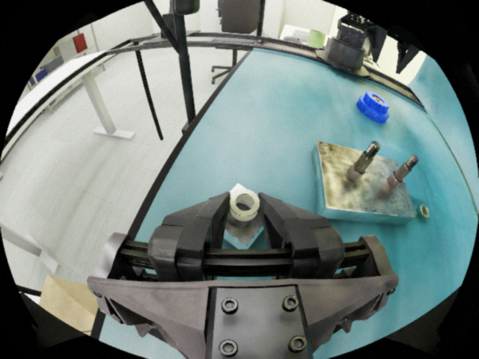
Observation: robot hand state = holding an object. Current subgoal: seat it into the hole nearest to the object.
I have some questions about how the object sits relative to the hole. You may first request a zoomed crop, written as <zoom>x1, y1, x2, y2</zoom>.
<zoom>210, 140, 310, 240</zoom>
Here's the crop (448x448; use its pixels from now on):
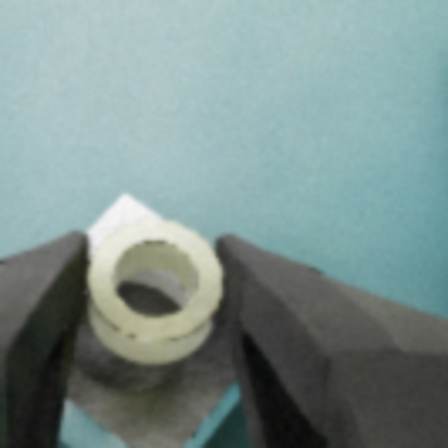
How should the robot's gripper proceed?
Tilt the object's tail end 2.4 degrees to the far side, pivoting on its leading end. Move the object 4.0 mm left and 3.5 mm to the near side. Then slide it straight in.
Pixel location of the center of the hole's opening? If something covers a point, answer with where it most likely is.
(128, 325)
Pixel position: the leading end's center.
(151, 304)
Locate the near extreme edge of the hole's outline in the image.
(119, 389)
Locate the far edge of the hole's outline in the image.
(137, 266)
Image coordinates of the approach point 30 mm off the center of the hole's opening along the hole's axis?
(136, 250)
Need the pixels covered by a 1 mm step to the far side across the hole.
4.6
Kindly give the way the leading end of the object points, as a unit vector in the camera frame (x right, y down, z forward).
[-0.04, 0.54, 0.84]
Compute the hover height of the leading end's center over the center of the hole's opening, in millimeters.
3.9 mm
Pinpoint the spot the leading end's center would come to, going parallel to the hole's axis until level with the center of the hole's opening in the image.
(150, 312)
